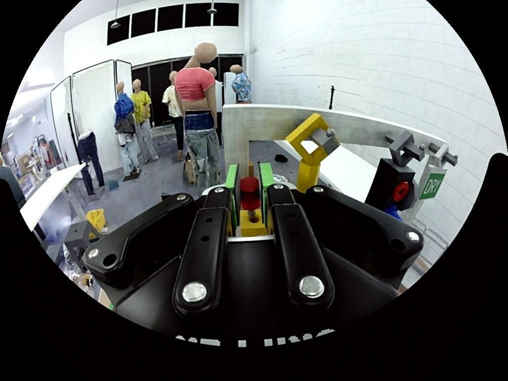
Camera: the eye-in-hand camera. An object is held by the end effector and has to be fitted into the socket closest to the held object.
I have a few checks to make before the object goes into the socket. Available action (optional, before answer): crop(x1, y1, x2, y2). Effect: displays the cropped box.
crop(200, 180, 300, 280)
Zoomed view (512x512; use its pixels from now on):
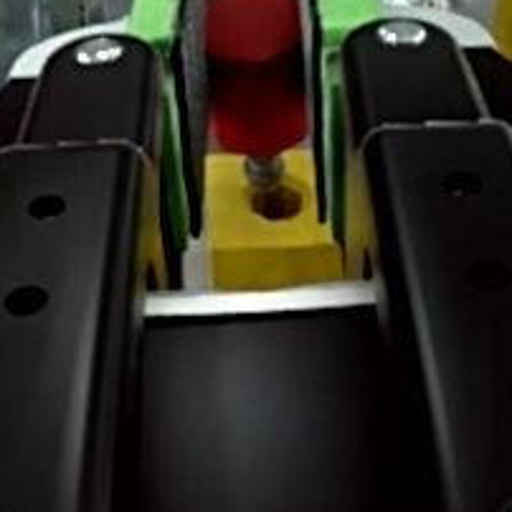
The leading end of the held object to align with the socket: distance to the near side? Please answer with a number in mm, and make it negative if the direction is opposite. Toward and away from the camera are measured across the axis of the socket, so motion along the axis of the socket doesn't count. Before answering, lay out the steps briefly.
Bottom at [265, 185], socket at [277, 196]
Gap along the axis ≈ 2.8 mm
Pushed straight in, it lands at [265, 197]
Its miss has a component of 1.6 px to the near side
Scale that way ≈ 3.98 px/mm
Offset = 1.6 / 3.98 = 0.4 mm
Final answer: -0.4
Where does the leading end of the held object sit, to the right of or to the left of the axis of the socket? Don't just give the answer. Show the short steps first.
Bottom at [265, 185], socket at [277, 196]
Gap along the axis ≈ 2.8 mm
Pushed straight in, it lands at [265, 197]
Its miss has a component of 11.4 px left
Scale that way ≈ 5.87 px/mm
Offset = 11.4 / 5.87 = 1.9 mm
Final answer: left
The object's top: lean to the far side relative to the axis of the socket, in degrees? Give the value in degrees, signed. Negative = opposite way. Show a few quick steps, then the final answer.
If it were straight, the object would be seen about 48° from end-on
It's seen about 37° from end-on
Its top leans 48 - 37 = 11° to the near side, so its bottom points to the far side
Final answer: -11
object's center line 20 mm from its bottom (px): [258, 106]
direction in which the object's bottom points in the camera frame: [0.05, 0.71, 0.71]
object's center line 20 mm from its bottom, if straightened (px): [266, 88]
